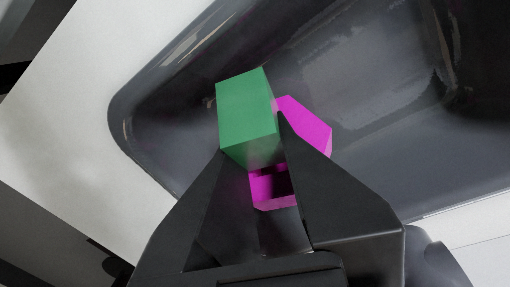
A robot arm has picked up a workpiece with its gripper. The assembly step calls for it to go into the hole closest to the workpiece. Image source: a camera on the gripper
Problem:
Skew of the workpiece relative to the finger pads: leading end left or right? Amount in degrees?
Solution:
0°
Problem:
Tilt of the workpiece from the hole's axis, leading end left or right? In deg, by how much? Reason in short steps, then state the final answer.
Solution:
Leading end at (263, 137)
30 mm back along its center line: (246, 111)
If it were straight, that would be at (246, 111)
The difference has a component of 0.5 px right
At about 1.93 px/mm, that's 0.5 / 1.93 = 0.3 mm
Its rear end leans asin(0.3 / 30) = 1° that way, so its leading end points left
So: 1° left
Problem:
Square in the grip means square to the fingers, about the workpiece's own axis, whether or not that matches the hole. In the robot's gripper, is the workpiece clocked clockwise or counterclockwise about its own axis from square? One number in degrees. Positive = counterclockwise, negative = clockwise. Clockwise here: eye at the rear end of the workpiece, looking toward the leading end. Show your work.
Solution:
Across its leading end, its midline runs from (244, 143) to (284, 131)
Square in the fingers, that would run from (244, 143) to (284, 131)
So it's rolled about 0°
So: 0
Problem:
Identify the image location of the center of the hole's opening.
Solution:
(268, 144)
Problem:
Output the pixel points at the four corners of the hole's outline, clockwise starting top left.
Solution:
(246, 124), (283, 113), (295, 168), (253, 178)
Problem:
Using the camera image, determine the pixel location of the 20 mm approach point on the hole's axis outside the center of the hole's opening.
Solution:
(259, 130)
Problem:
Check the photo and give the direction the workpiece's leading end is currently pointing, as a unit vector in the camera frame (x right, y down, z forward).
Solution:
[0.32, 0.40, 0.86]
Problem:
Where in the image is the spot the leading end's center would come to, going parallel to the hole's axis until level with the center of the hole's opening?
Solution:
(267, 142)
